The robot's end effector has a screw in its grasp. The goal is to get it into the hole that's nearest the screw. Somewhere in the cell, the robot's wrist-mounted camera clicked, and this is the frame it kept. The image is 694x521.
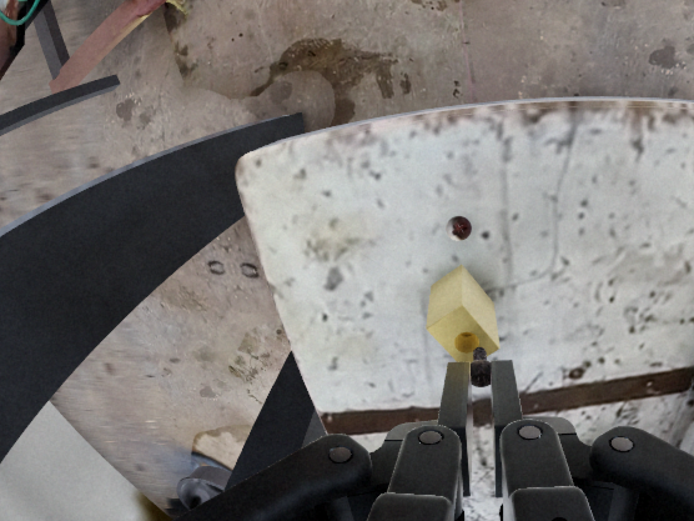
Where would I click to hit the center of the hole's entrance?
[466, 342]
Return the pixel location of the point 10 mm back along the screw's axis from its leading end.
[480, 365]
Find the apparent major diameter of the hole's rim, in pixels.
25
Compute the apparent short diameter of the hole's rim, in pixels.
21
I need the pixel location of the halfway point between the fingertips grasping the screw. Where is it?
[481, 390]
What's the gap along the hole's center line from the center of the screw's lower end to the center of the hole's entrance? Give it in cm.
0.1 cm
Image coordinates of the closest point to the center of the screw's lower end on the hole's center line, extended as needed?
[466, 345]
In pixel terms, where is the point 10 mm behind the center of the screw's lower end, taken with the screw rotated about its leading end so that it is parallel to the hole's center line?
[480, 366]
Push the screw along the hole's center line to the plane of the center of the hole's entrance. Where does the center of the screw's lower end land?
[478, 345]
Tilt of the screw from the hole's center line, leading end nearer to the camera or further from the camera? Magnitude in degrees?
3° further
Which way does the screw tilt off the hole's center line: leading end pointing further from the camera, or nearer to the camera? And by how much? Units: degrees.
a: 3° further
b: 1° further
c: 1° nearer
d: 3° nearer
a
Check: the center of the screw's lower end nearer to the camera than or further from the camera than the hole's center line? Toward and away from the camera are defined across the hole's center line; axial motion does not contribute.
further
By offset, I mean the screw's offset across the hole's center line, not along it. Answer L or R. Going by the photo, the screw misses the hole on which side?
R
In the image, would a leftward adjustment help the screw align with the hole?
Yes
